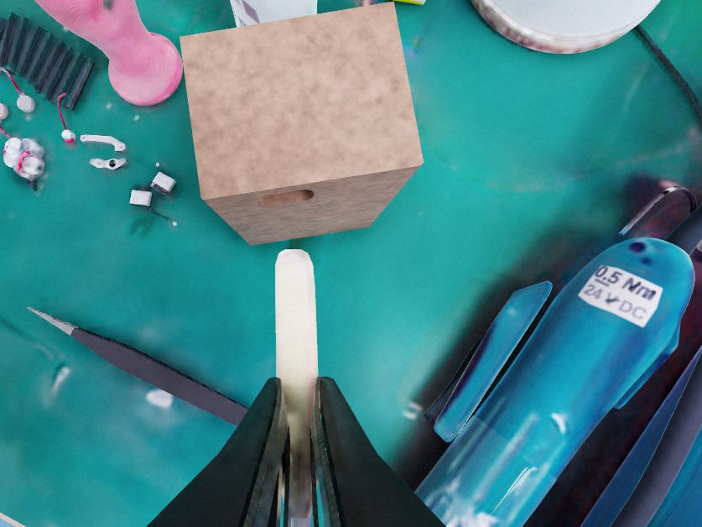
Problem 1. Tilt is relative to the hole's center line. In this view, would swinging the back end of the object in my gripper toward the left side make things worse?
Yes
